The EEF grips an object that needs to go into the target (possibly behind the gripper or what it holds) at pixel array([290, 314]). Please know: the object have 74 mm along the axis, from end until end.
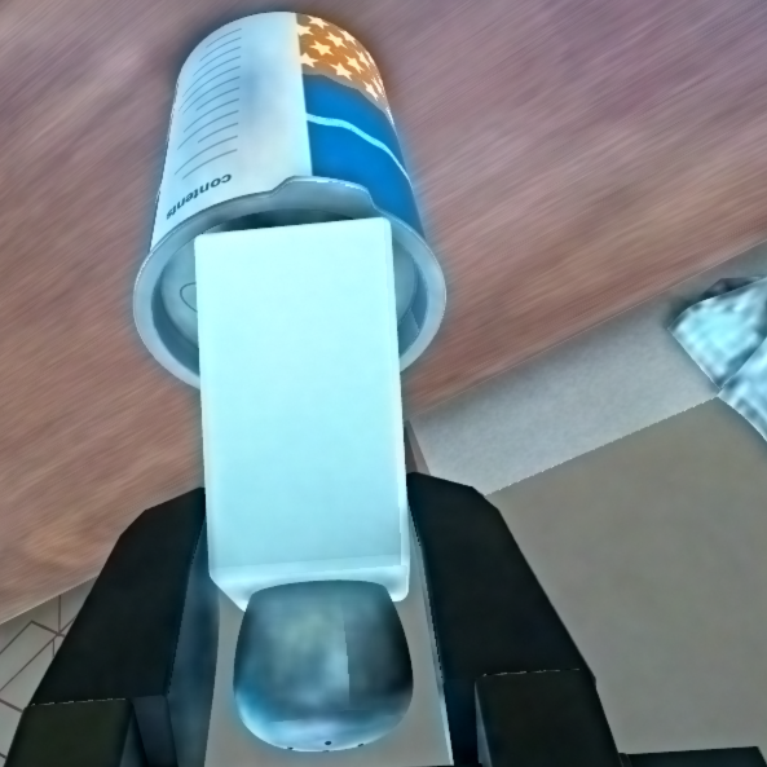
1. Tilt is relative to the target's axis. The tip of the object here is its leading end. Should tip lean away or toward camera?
away
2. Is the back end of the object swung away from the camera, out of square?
Yes
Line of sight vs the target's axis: 48.7°
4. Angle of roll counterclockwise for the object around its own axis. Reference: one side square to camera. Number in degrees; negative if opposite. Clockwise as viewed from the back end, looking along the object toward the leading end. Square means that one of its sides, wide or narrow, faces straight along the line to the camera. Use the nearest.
4.2
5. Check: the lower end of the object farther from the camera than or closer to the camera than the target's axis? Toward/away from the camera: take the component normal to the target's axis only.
Closer
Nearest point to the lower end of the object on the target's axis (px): (291, 333)
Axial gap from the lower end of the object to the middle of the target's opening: 5 mm
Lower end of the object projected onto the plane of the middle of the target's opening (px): (300, 254)
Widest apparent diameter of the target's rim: 276 px
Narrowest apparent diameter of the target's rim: 185 px
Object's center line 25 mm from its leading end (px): (307, 399)
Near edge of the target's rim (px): (285, 210)
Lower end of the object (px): (301, 273)
